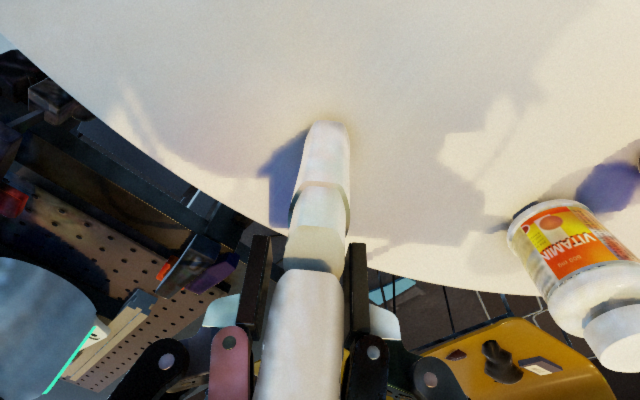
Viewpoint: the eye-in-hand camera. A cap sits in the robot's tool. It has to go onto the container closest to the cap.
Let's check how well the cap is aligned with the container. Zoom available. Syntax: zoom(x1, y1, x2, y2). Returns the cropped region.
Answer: zoom(180, 140, 440, 400)
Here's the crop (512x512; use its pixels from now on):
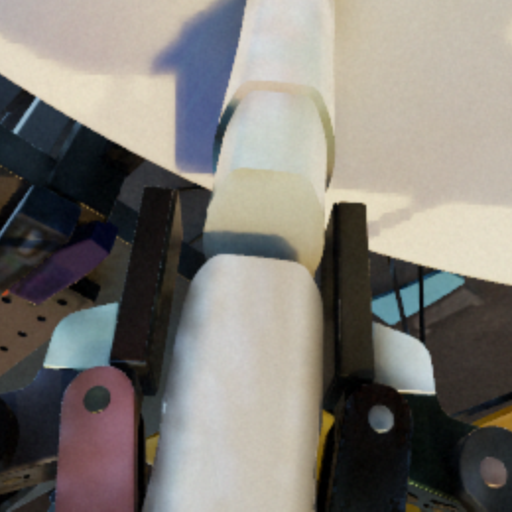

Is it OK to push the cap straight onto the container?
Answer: No. Tilt the cap's rear end 10 degrees towards the camera, pivoting on its leading end. Move the cap 0.6 mm right and 15.8 mm towards the camera. Then guide it straight on.

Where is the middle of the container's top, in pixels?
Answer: (263, 244)

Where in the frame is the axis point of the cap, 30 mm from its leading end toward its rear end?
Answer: (234, 474)

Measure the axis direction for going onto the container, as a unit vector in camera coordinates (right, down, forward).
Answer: [0.07, -0.58, 0.81]

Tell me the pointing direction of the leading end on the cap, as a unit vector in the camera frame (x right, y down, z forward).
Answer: [0.08, -0.70, 0.70]

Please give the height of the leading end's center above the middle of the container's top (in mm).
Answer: 5.4 mm

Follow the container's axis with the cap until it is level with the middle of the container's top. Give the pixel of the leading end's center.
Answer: (255, 293)
